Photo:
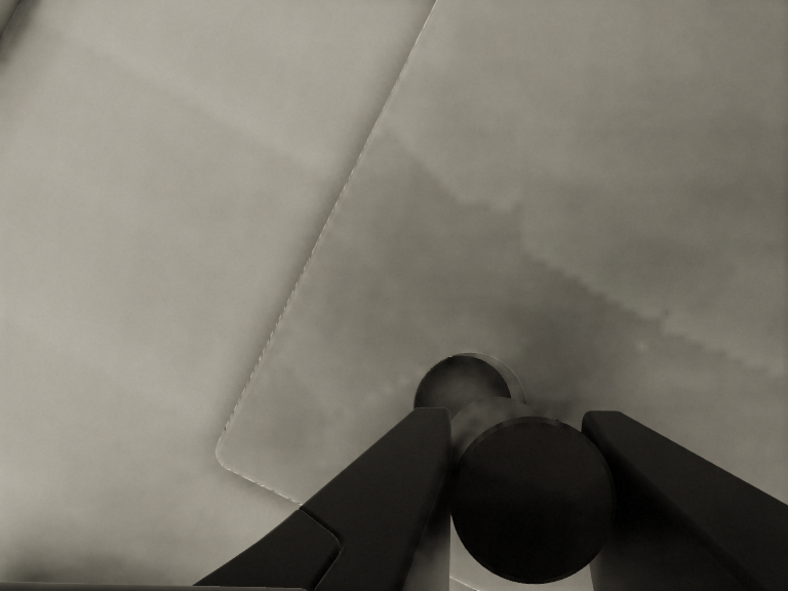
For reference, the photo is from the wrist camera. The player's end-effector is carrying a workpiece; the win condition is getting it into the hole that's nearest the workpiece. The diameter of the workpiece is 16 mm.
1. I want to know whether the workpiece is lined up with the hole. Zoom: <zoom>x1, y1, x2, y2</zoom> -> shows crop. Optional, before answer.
<zoom>350, 211, 730, 591</zoom>
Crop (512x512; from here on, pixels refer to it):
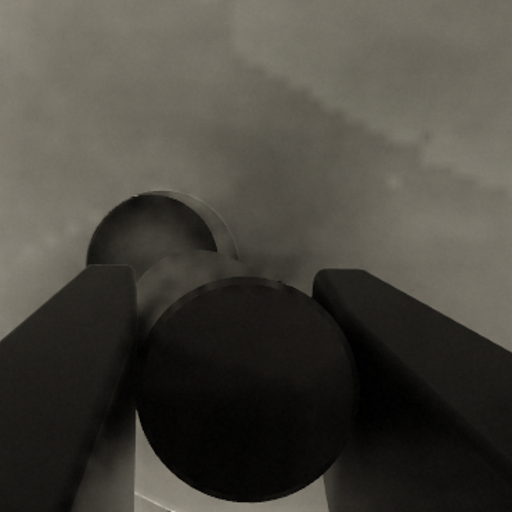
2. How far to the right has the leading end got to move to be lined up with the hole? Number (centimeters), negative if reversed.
-0.37
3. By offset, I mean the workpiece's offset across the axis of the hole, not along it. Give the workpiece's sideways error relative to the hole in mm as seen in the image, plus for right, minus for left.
+3.7 mm
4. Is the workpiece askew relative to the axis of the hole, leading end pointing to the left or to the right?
Right
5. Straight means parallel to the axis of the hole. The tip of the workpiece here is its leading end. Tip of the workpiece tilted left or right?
Right
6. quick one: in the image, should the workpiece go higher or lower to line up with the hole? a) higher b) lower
a
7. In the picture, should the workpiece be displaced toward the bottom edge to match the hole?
No
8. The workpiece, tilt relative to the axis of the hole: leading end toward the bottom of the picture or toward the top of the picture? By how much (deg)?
1° up
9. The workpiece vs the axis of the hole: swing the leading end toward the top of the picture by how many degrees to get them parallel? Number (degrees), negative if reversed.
-1
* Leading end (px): (197, 322)
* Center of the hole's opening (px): (162, 267)
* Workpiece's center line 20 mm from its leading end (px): (213, 343)
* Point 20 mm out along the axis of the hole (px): (185, 274)
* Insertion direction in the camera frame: [-0.03, 0.09, 1.00]
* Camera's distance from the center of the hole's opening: 14.1 cm
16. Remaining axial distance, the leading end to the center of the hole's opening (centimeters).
Unclear when looking along the axis: roughly 0.00 to 1.20 cm. A look from the side would help.
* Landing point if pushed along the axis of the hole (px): (196, 321)
